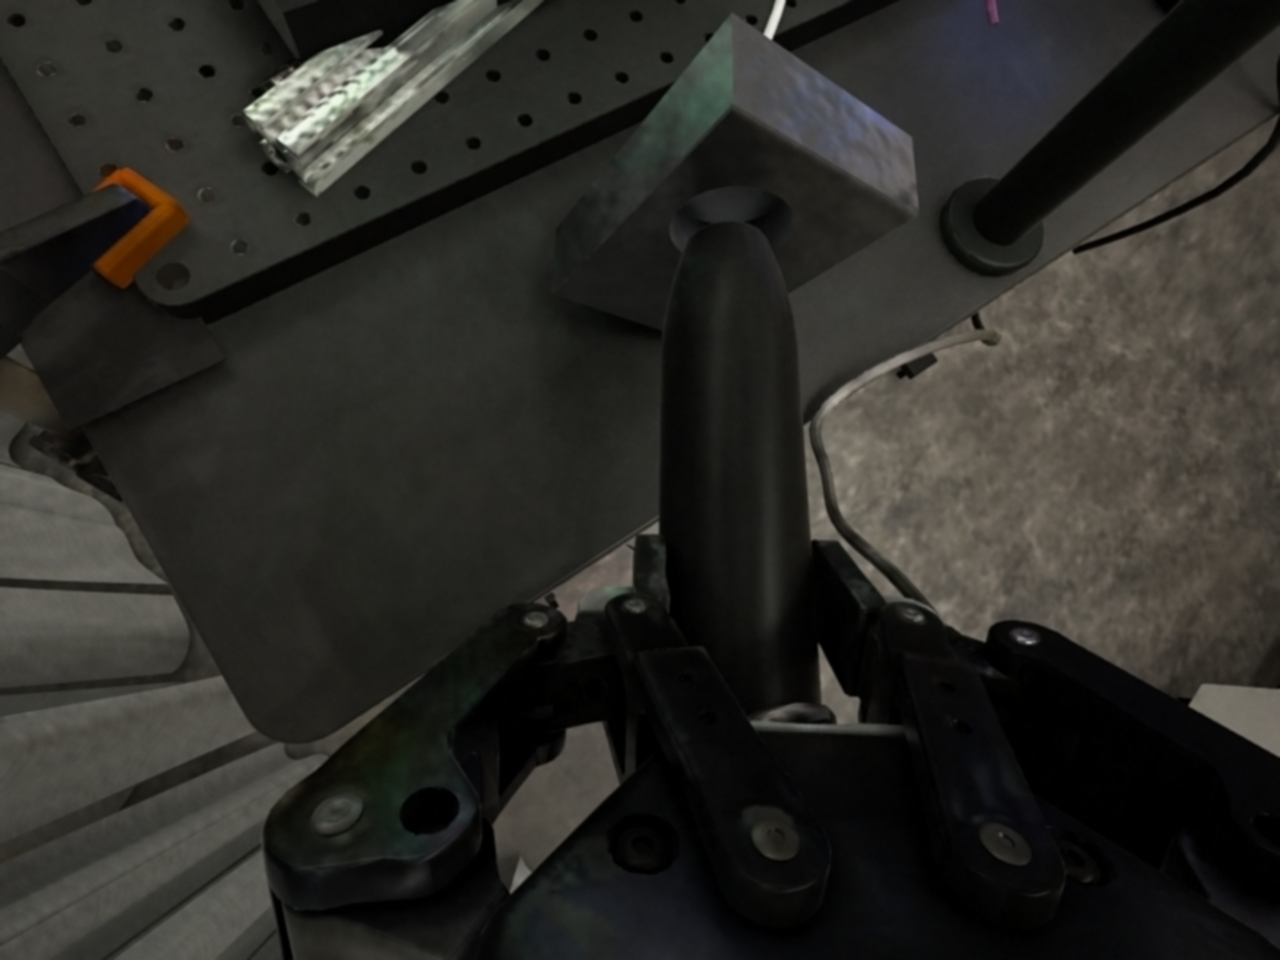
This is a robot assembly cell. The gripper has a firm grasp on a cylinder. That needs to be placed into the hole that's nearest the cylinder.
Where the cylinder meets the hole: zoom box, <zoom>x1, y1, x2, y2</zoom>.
<zoom>440, 0, 1120, 680</zoom>
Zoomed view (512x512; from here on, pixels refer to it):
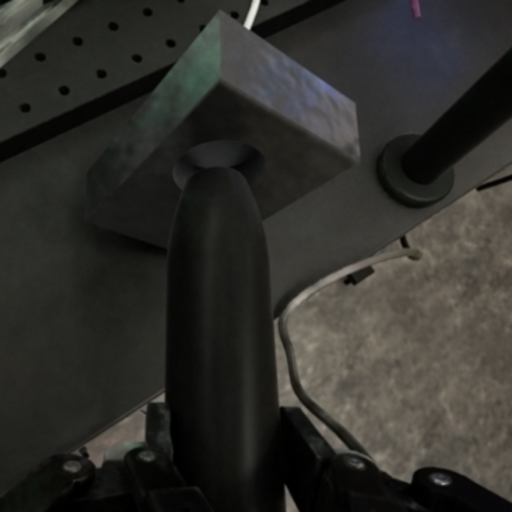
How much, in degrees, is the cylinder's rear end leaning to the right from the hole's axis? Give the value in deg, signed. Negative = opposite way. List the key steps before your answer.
Leading end at (214, 185)
50 mm back along its center line: (217, 297)
If it were straight, that would be at (215, 300)
The difference has a component of 1.7 px to the right
At about 2.69 px/mm, that's 1.7 / 2.69 = 0.6 mm
Its rear end leans asin(0.6 / 50) = 1° that way, so its leading end points to the left
Answer: 1
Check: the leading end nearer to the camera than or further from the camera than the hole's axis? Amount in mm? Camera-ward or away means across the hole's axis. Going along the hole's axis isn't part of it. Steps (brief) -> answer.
Leading end at (214, 185), hole at (219, 172)
Gap along the axis ≈ 10.3 mm
Pushed straight in, it lands at (214, 163)
Its miss has a component of 10.0 px nearer to the camera
Scale that way ≈ 1.54 px/mm
Offset = 10.0 / 1.54 = 6.5 mm
Answer: 6.5 mm nearer
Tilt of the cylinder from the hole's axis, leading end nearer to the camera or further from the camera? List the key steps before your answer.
If it were straight, the cylinder would be seen about 55° from end-on
It's seen about 52° from end-on
Its rear end leans 55 - 52 = 3° nearer to the camera, so its leading end points further from the camera
Answer: Further
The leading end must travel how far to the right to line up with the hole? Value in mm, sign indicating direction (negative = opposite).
1.8
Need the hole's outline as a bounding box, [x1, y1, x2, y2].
[172, 140, 266, 199]
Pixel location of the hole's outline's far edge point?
(219, 199)
